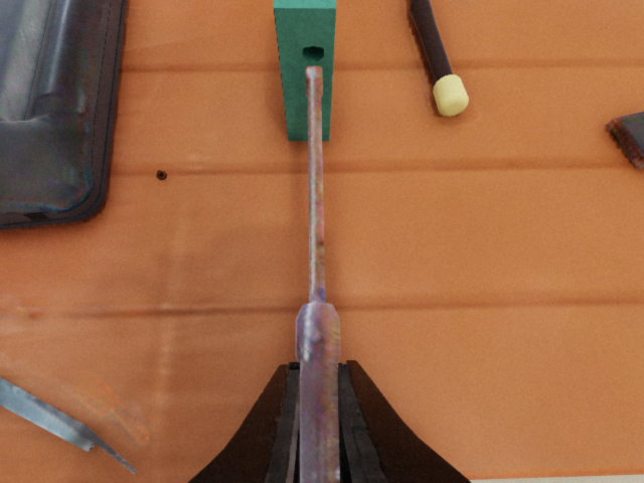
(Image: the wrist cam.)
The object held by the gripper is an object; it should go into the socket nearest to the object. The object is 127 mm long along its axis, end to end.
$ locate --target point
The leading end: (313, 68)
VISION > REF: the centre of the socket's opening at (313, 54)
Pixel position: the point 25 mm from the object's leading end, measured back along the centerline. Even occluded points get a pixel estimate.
(315, 140)
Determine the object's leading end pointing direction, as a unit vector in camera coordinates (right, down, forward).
[-0.02, -0.97, 0.24]
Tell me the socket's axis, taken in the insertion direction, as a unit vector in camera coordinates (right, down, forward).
[-0.01, -0.92, 0.38]
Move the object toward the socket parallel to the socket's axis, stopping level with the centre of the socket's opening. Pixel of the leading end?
(313, 50)
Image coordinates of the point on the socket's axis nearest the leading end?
(313, 72)
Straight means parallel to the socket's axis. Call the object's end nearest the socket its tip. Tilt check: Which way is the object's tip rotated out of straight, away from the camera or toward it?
The tip is rotated 8° toward the camera.
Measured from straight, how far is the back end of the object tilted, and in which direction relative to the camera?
8°, away from the camera
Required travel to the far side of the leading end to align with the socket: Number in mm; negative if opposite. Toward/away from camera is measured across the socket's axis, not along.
1.5
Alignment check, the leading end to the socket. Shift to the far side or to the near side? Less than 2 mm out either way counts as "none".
none
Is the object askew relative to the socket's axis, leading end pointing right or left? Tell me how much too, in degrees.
1° left
